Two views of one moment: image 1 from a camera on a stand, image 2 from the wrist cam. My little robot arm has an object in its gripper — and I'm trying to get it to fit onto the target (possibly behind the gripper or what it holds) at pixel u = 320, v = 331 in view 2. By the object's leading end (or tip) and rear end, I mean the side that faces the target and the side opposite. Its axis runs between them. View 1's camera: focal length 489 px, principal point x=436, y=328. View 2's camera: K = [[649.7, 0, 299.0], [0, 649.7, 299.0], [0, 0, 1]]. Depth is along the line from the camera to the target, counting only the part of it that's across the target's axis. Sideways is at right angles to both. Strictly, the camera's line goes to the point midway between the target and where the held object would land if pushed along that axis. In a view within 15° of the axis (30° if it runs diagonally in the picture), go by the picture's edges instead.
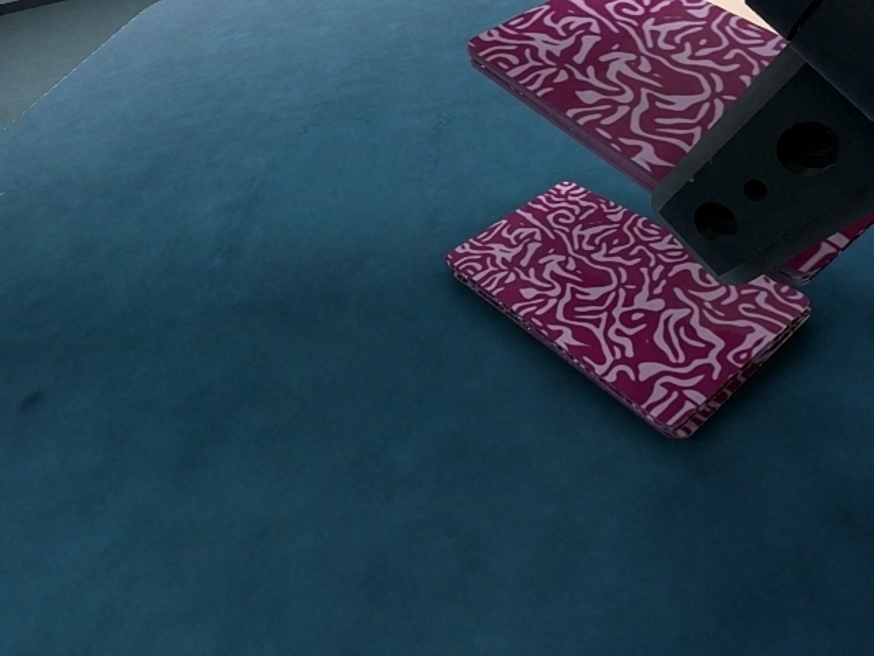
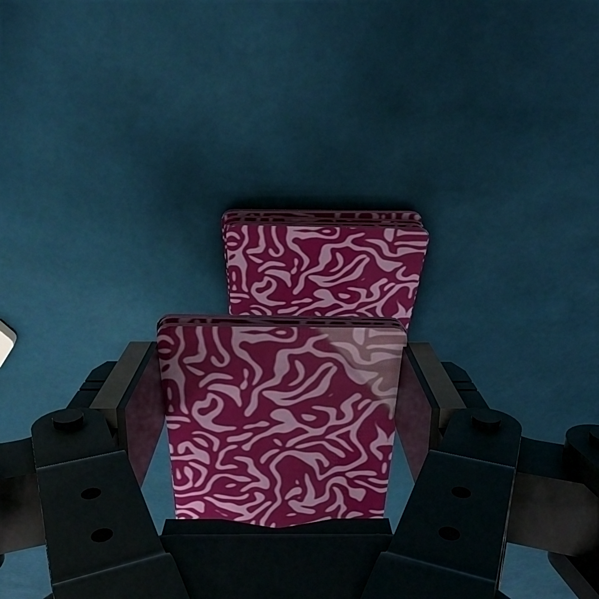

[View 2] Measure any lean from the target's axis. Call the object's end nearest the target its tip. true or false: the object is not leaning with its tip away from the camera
false
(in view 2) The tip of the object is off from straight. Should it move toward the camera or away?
toward
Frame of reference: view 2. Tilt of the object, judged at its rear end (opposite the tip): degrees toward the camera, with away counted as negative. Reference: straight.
13°
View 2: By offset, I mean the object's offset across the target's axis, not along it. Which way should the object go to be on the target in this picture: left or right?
right
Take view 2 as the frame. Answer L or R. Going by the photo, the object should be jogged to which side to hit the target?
R
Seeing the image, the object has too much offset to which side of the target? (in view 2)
The left
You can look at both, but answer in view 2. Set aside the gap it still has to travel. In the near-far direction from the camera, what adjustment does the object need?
Move it farther from the camera.
